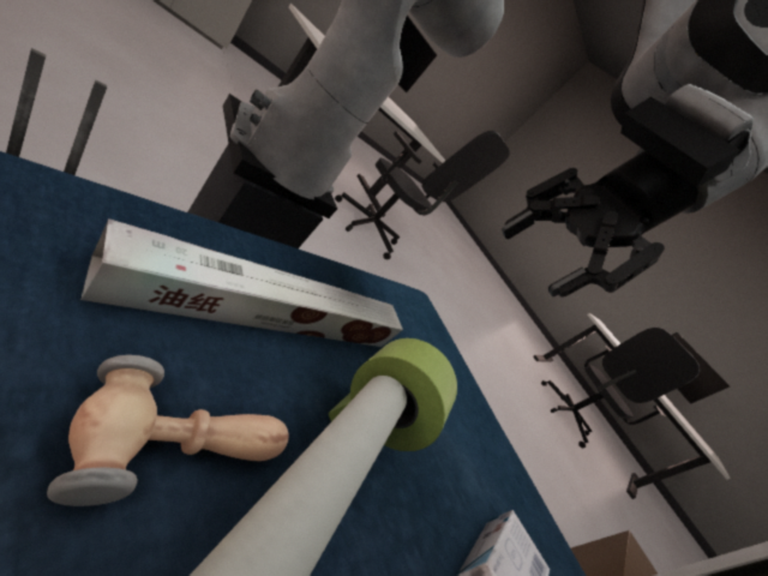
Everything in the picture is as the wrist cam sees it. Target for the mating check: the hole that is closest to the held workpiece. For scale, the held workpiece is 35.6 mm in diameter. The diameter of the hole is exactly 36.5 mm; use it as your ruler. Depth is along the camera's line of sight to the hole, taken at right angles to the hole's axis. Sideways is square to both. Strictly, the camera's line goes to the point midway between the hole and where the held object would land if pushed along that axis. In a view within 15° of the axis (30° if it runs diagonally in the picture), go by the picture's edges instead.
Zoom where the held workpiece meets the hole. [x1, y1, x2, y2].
[240, 320, 440, 520]
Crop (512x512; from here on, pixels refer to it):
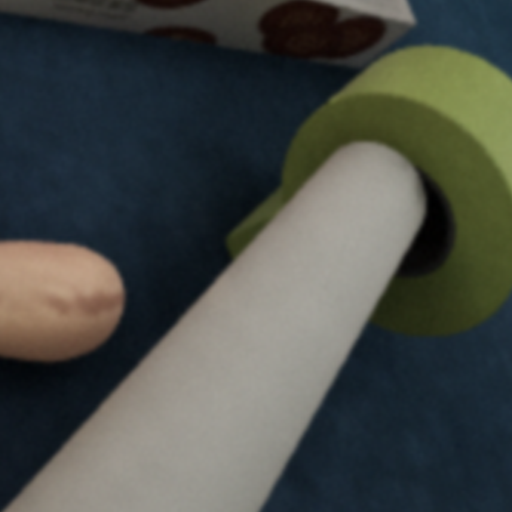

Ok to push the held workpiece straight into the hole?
No. Swing the held workpiece's tail end 2.2 deg to the left and 5.4 deg away from the viewer, pivoting on its leading end. Move the held workpiece 9.8 mm to the right and 2.8 mm away from the viewer. Then slide it straight in.
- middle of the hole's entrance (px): [394, 217]
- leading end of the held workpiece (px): [371, 195]
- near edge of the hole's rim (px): [424, 180]
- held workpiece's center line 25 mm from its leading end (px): [344, 233]
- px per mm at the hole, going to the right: 3.2
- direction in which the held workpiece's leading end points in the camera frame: [0.32, -0.13, 0.94]
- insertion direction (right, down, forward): [0.40, -0.18, 0.90]
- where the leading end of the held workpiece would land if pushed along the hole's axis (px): [375, 190]
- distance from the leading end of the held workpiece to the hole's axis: 10.2 mm
